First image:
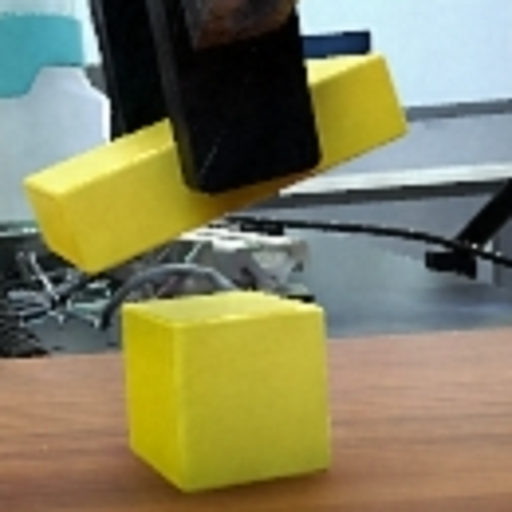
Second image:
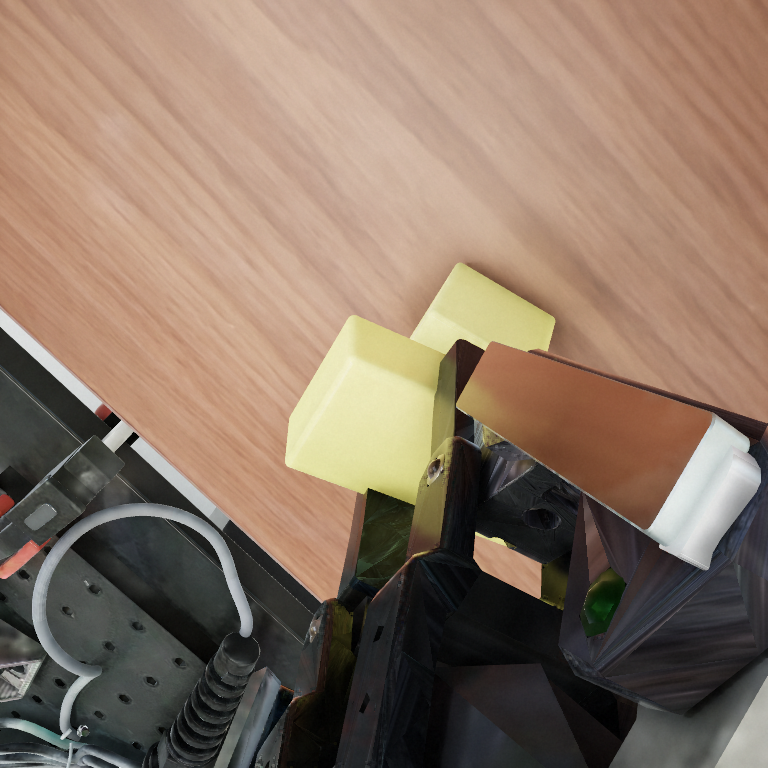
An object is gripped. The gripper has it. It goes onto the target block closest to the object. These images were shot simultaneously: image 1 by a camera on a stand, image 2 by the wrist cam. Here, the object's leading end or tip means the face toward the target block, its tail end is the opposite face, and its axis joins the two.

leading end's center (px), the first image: (220, 196)
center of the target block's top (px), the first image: (216, 304)
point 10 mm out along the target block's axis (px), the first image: (213, 250)
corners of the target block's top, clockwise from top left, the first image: (117, 303), (254, 288), (329, 305), (170, 323)
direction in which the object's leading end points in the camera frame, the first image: [0.36, 0.90, 0.24]
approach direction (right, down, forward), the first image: [0.08, 0.99, 0.11]
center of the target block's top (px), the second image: (455, 387)
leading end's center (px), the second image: (448, 420)
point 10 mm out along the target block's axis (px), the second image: (446, 410)
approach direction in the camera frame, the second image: [0.28, -0.50, 0.82]
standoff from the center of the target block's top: 20.1 mm
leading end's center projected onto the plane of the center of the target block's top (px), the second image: (467, 373)
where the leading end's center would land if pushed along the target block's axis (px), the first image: (226, 307)
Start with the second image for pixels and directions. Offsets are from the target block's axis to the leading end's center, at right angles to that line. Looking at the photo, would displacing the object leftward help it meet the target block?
Yes
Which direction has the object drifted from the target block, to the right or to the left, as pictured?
It has drifted to the right.
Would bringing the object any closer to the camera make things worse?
Yes
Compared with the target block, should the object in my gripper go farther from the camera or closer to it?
It should go farther from the camera.
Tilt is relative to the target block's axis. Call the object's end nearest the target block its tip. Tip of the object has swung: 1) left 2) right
1
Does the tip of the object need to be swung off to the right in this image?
Yes.
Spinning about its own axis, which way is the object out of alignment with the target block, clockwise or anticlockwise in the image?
It's out clockwise.
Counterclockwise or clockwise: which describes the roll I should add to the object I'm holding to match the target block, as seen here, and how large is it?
Counterclockwise, 2°.
